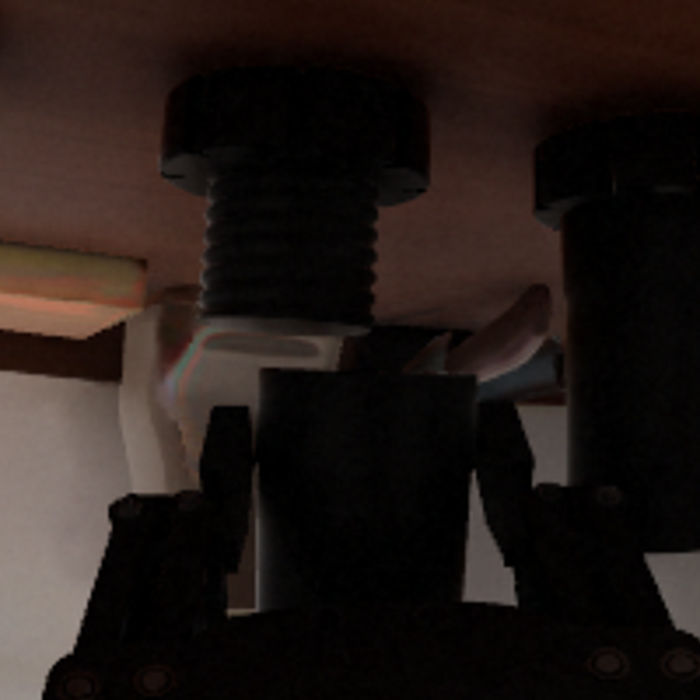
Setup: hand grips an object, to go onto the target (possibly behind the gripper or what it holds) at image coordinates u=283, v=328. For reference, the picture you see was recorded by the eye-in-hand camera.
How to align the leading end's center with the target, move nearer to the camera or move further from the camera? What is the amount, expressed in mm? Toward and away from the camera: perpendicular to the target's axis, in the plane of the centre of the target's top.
Can't tell exactly from this view: probably between 19 mm nearer and 9 mm further. I'd look again from closer, or from another side.
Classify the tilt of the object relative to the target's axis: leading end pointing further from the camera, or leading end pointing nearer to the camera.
Nearer
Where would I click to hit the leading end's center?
[368, 371]
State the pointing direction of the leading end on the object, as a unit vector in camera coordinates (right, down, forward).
[0.04, -0.97, 0.25]
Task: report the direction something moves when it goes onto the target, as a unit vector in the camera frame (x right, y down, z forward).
[0.05, -0.95, 0.31]
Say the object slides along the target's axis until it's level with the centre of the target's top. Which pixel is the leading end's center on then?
[369, 331]
